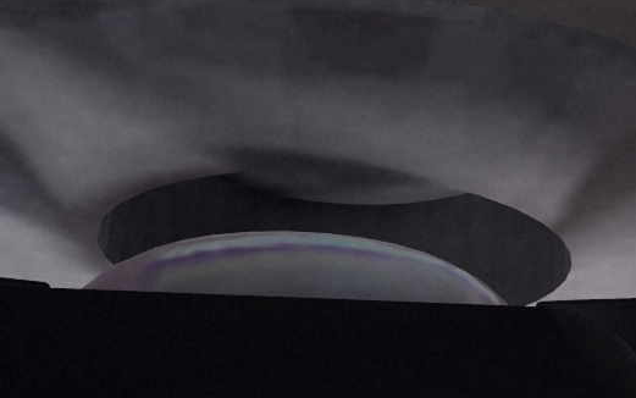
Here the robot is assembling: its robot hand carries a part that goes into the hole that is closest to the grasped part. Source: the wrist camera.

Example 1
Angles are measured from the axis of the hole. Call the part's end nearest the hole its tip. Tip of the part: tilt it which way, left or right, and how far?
2° to the right

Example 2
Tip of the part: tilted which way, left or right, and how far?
2° to the left

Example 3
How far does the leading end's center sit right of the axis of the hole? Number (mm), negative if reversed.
-5

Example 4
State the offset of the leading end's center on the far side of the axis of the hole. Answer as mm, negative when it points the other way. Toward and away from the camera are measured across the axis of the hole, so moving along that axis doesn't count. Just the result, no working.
-5

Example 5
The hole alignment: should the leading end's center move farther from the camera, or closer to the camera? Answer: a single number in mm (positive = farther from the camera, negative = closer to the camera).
+5

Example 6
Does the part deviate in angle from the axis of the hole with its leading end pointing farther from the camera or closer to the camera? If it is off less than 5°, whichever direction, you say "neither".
neither

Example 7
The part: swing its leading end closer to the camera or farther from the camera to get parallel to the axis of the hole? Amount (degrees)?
2° closer

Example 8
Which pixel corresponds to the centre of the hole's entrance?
[336, 268]

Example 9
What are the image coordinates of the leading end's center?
[299, 296]

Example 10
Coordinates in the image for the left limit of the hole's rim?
[101, 252]

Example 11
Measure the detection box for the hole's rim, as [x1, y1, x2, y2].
[97, 170, 570, 327]

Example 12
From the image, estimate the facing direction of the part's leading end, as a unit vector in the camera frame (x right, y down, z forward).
[0.00, -0.92, 0.38]

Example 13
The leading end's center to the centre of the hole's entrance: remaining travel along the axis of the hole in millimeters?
6 mm

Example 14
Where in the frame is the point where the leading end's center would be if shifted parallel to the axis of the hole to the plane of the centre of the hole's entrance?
[302, 254]

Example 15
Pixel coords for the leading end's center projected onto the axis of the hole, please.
[334, 308]

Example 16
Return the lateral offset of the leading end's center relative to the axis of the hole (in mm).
7
